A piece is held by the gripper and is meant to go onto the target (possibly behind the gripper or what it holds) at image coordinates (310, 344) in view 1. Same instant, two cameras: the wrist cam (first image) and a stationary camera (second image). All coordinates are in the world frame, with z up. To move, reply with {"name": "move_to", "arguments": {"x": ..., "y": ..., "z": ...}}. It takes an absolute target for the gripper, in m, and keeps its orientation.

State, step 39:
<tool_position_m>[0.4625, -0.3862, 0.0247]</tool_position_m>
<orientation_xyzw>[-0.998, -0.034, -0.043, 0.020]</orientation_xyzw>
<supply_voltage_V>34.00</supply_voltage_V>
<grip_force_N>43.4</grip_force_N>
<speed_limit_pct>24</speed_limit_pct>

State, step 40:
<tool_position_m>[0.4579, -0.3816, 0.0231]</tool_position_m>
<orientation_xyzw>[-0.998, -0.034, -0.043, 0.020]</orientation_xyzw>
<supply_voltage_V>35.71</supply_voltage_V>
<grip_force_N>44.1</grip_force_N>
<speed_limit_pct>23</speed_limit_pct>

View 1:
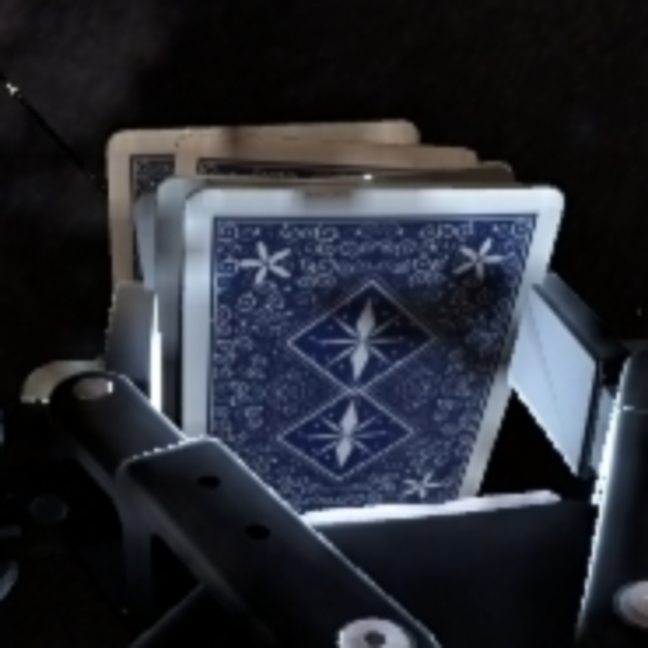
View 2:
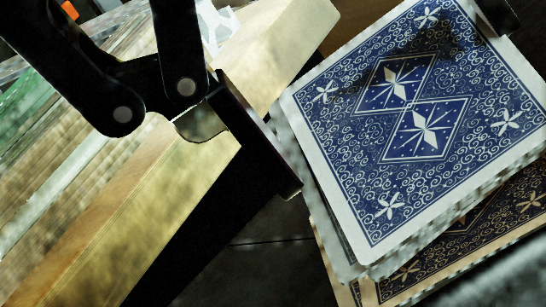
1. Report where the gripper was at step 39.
[0.4625, -0.3862, 0.0247]
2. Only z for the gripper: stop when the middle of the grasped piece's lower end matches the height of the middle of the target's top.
{"name": "move_to", "arguments": {"x": 0.4579, "y": -0.3816, "z": 0.0014}}
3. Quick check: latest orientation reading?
[-0.998, -0.034, -0.043, 0.020]
